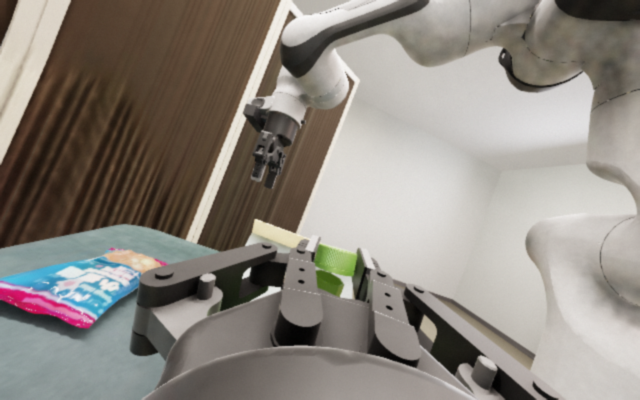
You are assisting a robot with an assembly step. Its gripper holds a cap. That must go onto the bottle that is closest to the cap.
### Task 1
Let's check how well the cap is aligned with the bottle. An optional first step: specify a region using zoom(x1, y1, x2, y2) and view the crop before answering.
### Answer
zoom(300, 220, 400, 320)
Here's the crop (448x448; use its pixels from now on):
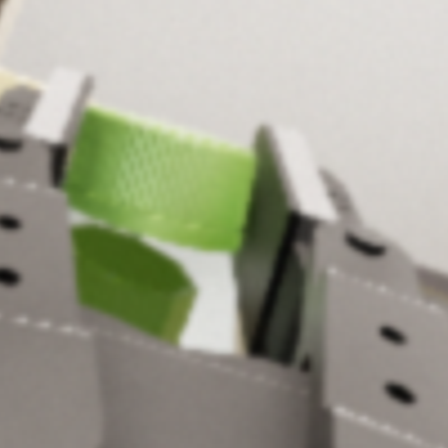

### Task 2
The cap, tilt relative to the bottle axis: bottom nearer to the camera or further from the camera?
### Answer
Nearer

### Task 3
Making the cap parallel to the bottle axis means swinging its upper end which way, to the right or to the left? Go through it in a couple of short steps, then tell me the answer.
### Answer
Bottom at (148, 222)
10 mm back along its center line: (163, 161)
If it were straight, that would be at (170, 166)
The difference has a component of 8.4 px to the left
At about 6.15 px/mm, that's 8.4 / 6.15 = 1.4 mm
Its upper end leans asin(1.4 / 10) = 8° that way, so its bottom points to the right
Answer: Right

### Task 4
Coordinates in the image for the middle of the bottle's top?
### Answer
(129, 257)

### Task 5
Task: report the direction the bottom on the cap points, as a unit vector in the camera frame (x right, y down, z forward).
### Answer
[-0.26, 0.95, -0.17]

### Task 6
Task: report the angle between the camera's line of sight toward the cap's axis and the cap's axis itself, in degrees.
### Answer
82°

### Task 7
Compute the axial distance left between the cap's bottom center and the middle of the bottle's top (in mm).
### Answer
7.1 mm

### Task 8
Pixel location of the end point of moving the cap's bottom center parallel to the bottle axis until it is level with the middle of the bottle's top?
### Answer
(132, 263)

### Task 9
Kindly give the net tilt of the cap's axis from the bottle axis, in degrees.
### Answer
11°
